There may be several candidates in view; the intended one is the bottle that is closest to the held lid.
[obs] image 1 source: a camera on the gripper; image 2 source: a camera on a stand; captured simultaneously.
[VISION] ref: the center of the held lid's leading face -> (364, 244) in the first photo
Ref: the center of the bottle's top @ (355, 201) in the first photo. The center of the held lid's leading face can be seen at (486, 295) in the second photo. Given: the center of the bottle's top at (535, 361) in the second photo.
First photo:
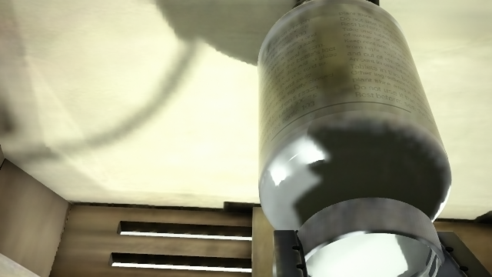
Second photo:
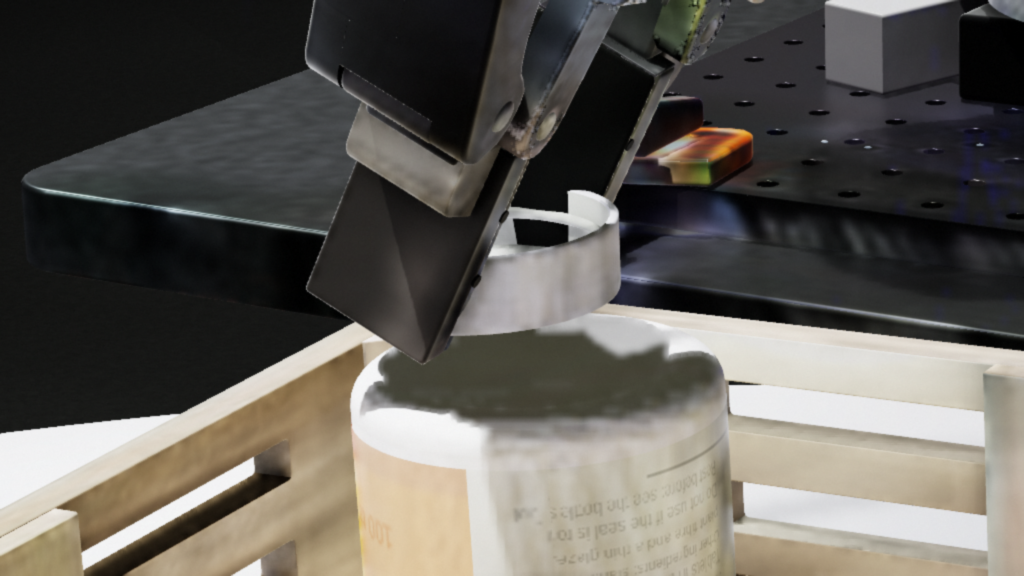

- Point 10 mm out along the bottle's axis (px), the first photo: (360, 228)
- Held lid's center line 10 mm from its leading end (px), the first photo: (369, 274)
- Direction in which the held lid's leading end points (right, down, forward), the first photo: [0.02, -0.66, 0.75]
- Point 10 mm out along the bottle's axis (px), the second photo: (531, 297)
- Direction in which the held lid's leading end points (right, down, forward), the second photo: [0.07, 0.95, 0.29]
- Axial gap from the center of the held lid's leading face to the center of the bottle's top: 10.3 mm
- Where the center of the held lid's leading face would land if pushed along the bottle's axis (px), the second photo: (491, 361)
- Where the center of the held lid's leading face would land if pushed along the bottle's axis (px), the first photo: (359, 216)
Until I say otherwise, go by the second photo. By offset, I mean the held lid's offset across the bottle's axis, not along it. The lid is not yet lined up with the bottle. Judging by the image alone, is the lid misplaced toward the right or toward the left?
Toward the left
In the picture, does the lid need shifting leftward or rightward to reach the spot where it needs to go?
It needs shifting rightward.
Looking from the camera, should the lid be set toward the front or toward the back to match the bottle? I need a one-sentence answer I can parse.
It should be set toward the front.
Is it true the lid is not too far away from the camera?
No
